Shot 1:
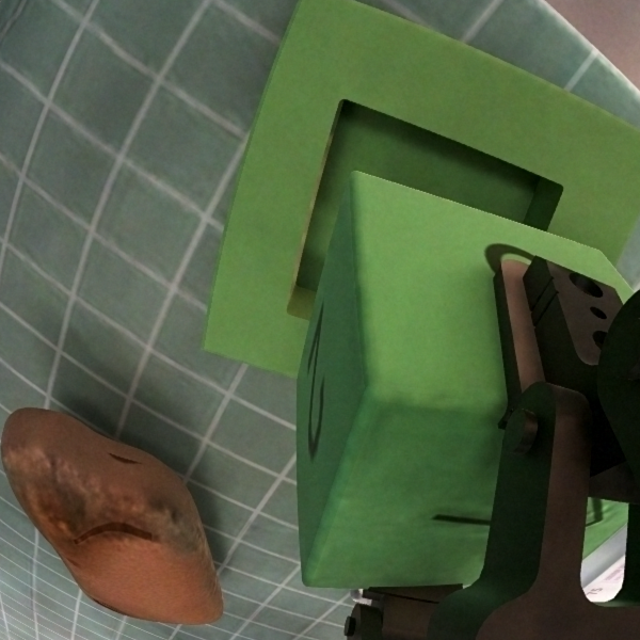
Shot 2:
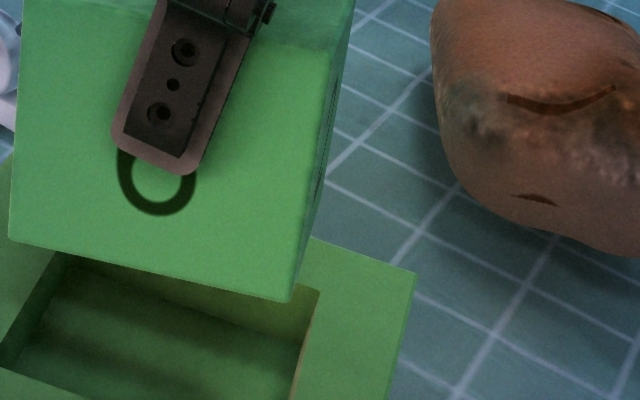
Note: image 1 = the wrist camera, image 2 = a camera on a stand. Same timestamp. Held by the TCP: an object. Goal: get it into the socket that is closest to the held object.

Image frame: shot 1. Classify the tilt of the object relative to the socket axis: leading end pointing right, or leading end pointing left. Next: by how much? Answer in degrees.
0°
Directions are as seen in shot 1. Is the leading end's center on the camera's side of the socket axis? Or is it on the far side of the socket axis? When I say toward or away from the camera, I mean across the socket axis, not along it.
far side
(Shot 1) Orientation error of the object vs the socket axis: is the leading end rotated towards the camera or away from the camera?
towards
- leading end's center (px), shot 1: (443, 316)
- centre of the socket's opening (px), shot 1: (421, 249)
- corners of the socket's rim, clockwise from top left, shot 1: (342, 98), (572, 188), (487, 368), (275, 310)
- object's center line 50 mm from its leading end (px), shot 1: (492, 471)
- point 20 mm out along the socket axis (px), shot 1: (428, 273)
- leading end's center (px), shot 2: (177, 219)
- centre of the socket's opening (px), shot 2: (170, 324)
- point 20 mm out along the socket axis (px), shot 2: (184, 270)
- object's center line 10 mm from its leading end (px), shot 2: (182, 185)
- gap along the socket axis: 29.8 mm
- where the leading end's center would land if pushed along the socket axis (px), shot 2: (157, 301)
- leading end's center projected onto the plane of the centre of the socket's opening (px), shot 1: (430, 274)
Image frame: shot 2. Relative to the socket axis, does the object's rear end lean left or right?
left
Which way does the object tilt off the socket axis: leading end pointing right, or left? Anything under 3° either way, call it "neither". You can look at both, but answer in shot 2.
right
